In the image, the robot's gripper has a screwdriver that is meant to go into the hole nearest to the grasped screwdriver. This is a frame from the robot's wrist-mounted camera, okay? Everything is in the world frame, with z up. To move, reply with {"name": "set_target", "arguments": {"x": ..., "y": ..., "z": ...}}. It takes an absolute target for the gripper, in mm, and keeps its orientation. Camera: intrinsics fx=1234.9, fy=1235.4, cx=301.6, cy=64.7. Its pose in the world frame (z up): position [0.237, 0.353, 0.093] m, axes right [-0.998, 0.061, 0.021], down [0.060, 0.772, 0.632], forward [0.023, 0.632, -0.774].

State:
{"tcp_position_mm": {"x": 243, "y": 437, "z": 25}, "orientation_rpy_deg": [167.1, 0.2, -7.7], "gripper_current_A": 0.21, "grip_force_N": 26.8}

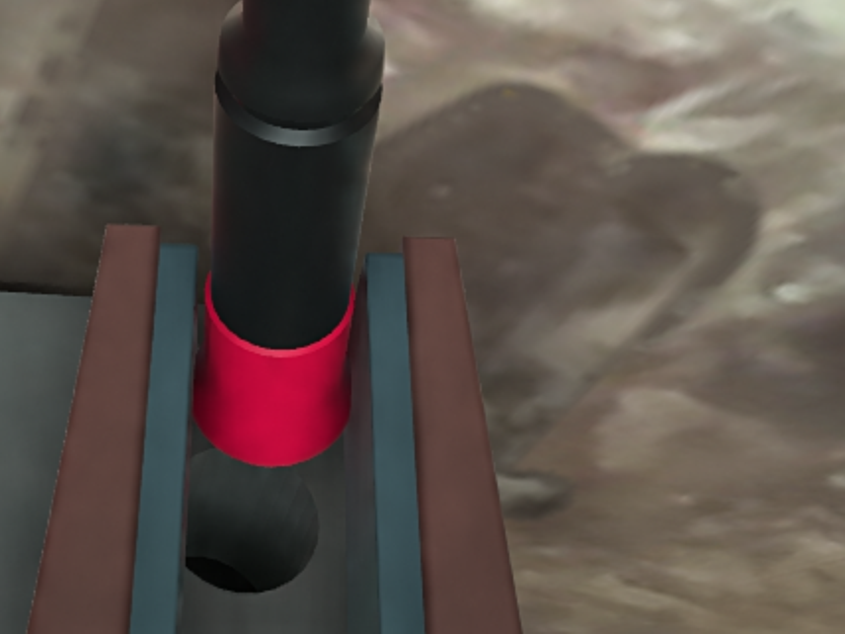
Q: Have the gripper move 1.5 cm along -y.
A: {"name": "set_target", "arguments": {"x": 243, "y": 422, "z": 25}}

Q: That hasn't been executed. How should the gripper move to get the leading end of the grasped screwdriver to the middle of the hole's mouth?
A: {"name": "set_target", "arguments": {"x": 247, "y": 456, "z": 25}}
